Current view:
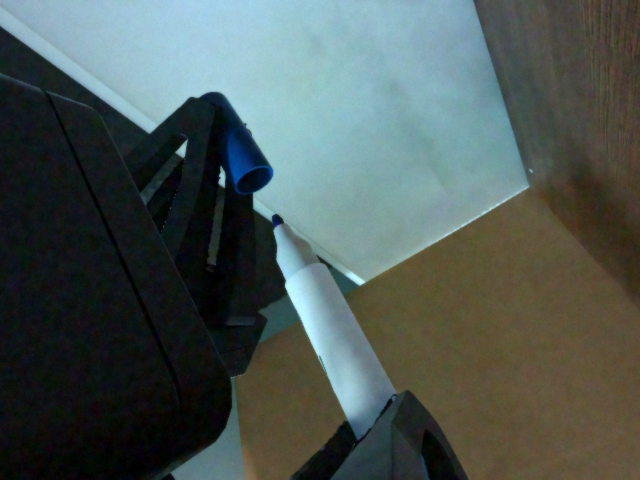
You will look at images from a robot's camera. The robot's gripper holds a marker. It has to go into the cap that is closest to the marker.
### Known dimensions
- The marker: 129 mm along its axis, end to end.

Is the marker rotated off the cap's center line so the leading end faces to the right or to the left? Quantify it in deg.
right, 3°

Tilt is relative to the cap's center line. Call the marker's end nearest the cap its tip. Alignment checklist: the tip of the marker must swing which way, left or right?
left

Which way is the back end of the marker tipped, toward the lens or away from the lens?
Toward the lens

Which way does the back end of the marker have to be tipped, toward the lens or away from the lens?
Away from the lens

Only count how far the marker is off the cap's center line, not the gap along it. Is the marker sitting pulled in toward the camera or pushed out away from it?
Pushed out away from the camera, 8.3 mm.

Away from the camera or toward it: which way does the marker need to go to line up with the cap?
toward
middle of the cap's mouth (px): (254, 180)
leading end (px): (274, 214)
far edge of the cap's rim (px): (259, 188)
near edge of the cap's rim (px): (249, 171)
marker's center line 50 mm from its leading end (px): (336, 335)
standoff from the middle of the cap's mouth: 11.5 mm
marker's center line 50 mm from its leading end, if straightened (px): (345, 334)
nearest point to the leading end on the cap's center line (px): (269, 205)
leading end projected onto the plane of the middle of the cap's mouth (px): (259, 190)
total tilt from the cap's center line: 8°
